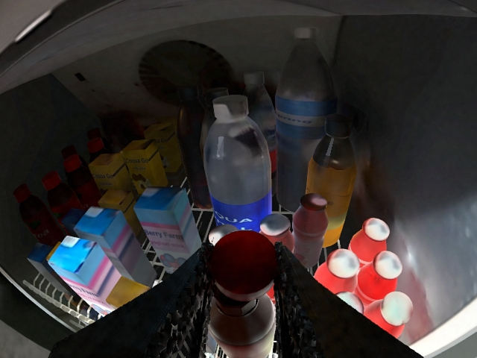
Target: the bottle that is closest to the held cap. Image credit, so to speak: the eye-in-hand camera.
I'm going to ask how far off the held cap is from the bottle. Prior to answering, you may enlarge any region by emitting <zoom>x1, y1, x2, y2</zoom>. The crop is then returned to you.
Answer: <zoom>170, 220, 290, 340</zoom>
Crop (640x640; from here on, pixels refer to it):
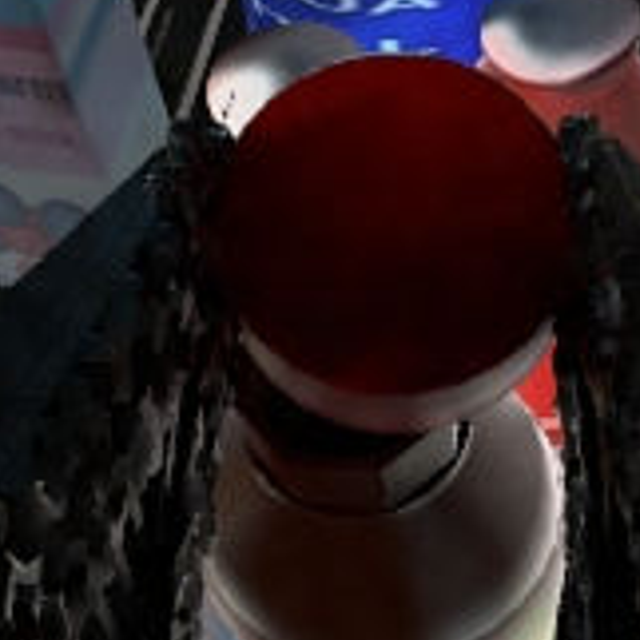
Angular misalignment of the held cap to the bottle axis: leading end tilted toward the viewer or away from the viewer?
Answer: away
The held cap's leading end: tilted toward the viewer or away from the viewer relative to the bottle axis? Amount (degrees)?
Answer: 19° away
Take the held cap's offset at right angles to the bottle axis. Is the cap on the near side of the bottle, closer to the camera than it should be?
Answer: Yes
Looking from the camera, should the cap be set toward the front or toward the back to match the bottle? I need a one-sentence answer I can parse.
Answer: It should be set toward the back.
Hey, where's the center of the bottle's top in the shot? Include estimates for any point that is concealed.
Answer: (344, 369)
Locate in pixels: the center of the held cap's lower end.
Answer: (398, 264)
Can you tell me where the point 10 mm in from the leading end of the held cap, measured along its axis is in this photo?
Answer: (396, 234)
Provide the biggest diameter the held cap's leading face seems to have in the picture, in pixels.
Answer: 345
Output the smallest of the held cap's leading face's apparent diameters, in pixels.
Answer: 324
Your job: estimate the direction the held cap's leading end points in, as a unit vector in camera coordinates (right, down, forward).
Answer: [0.04, 0.61, 0.79]
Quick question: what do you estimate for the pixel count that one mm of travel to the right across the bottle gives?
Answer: 9.5
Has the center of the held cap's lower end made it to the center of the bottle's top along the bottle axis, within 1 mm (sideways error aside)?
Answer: no
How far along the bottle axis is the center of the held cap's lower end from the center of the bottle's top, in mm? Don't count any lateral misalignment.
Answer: 24.1 mm
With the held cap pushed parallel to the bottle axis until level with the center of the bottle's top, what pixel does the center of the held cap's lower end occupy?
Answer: (414, 384)
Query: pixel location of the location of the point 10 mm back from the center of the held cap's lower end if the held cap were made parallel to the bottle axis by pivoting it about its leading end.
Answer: (389, 200)
